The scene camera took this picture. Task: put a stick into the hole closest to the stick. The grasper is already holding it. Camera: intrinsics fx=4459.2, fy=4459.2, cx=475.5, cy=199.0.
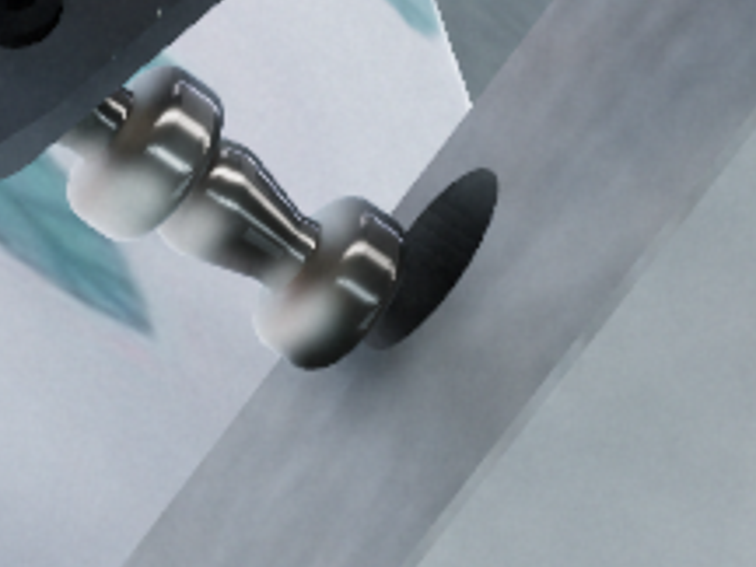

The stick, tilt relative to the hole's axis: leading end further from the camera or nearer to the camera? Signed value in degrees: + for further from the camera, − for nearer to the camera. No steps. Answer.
-0.5
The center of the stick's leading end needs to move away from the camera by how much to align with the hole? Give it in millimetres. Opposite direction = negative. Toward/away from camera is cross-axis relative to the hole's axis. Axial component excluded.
-1.6
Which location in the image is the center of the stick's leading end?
[363, 305]
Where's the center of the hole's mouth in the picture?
[429, 258]
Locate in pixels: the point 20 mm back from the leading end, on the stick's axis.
[128, 141]
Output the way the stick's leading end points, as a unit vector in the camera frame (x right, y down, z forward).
[0.77, 0.55, 0.32]
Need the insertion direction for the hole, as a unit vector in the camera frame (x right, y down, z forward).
[0.77, 0.54, 0.33]
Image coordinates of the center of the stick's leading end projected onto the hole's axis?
[413, 247]
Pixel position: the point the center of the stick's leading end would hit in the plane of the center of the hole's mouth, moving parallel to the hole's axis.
[380, 317]
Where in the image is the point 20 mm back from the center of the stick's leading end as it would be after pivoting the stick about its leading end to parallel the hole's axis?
[126, 144]
